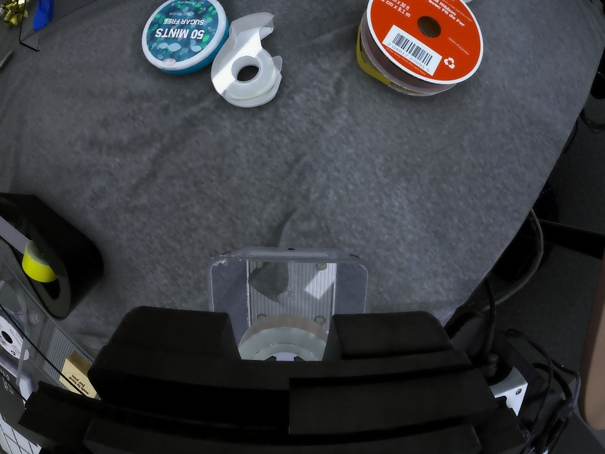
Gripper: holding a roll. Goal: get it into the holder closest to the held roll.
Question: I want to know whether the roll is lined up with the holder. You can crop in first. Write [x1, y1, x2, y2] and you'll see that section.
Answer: [140, 140, 430, 430]
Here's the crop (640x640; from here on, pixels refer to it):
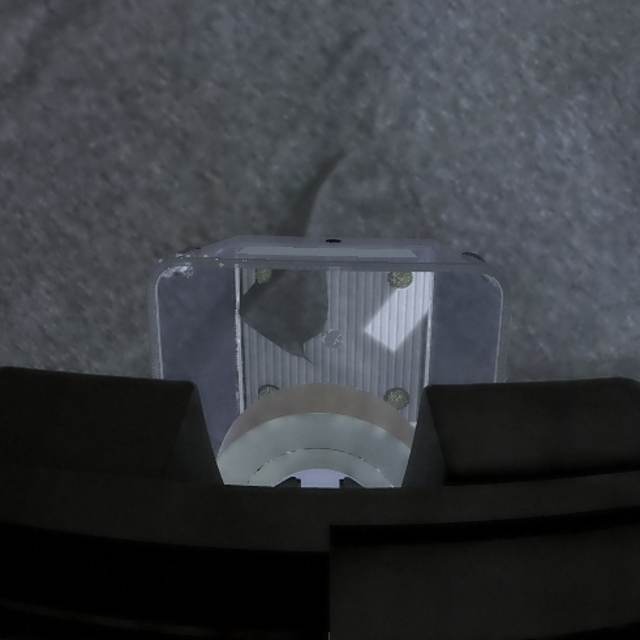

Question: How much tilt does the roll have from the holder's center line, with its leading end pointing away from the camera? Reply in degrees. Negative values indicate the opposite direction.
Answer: 3

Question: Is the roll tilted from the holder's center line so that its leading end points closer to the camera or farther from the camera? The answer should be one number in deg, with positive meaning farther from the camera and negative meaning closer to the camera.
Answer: 3

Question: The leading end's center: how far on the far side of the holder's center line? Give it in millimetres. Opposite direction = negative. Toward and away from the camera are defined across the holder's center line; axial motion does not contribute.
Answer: 1

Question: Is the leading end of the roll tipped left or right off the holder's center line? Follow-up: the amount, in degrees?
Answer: 0°
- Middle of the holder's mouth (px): (326, 429)
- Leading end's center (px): (322, 477)
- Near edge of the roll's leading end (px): (329, 382)
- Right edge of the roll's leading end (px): (427, 483)
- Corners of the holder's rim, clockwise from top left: (152, 264), (505, 271), (475, 554), (179, 546)
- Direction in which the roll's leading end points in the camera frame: [-0.01, -0.10, 0.99]

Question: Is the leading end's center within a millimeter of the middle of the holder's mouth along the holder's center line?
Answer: No
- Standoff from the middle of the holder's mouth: 25 mm
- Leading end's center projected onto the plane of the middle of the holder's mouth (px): (326, 431)
